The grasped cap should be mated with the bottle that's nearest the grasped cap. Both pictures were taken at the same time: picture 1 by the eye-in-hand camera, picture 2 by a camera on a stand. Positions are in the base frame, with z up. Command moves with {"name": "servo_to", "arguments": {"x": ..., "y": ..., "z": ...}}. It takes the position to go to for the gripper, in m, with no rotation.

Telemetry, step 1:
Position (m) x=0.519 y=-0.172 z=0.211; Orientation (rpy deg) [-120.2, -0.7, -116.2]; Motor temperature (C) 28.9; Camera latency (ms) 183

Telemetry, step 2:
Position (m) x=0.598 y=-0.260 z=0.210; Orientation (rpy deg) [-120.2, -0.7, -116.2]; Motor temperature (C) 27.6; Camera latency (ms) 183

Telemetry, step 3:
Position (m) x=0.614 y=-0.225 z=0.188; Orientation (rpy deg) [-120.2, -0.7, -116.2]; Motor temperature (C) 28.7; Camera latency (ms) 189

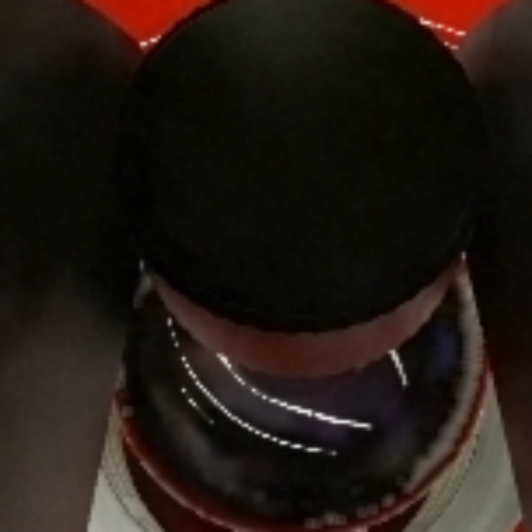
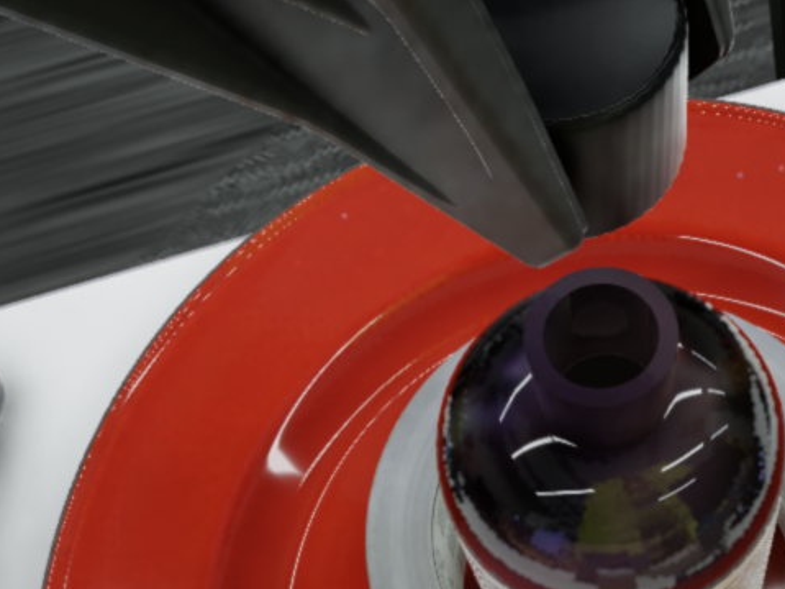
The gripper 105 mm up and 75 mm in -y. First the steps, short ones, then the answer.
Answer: Now at x=0.614 y=-0.225 z=0.188
Move by x=0.000 y=-0.075 z=0.105
x: 0.614 + 0.000 = 0.614
y: -0.225 - 0.075 = -0.300
z: 0.188 + 0.105 = 0.293
Answer: {"name": "servo_to", "arguments": {"x": 0.614, "y": -0.300, "z": 0.293}}

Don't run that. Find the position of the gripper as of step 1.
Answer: x=0.519 y=-0.172 z=0.211

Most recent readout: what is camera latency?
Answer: 189 ms
